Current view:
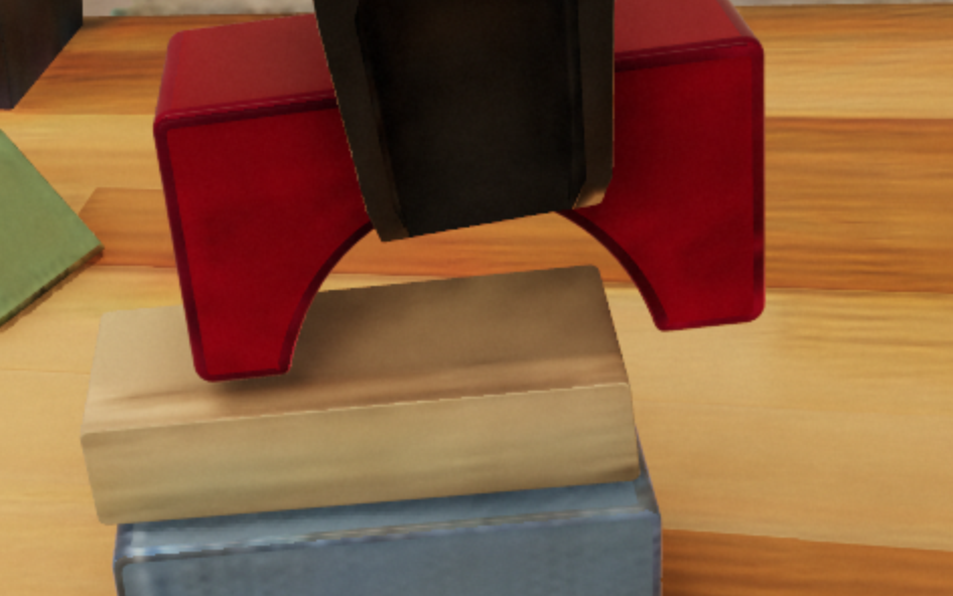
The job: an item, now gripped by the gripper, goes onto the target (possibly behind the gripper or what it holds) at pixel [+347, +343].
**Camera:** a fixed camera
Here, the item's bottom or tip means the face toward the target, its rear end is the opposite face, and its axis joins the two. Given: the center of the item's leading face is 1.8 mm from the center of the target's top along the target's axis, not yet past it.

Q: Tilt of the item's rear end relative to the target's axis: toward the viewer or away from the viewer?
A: away
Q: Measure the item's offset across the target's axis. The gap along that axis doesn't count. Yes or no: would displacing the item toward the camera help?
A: Yes
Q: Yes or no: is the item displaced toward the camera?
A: No
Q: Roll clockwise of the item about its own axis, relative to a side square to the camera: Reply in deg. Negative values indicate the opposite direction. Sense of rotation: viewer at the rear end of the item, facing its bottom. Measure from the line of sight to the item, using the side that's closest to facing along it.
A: -2
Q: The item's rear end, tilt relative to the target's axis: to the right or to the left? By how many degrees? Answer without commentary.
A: 1° left
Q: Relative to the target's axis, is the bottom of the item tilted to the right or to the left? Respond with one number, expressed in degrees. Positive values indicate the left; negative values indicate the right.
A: -1
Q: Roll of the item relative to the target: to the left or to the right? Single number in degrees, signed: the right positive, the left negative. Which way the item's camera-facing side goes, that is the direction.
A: 1
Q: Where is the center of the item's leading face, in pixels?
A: [466, 298]
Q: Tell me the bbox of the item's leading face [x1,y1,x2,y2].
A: [196, 216, 767, 389]
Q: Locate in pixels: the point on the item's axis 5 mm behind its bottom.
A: [462, 258]
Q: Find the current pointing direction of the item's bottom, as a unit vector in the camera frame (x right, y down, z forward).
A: [0.15, 0.87, 0.46]
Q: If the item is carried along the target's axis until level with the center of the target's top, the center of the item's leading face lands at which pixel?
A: [467, 312]
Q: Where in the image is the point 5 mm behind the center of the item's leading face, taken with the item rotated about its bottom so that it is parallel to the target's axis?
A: [463, 260]
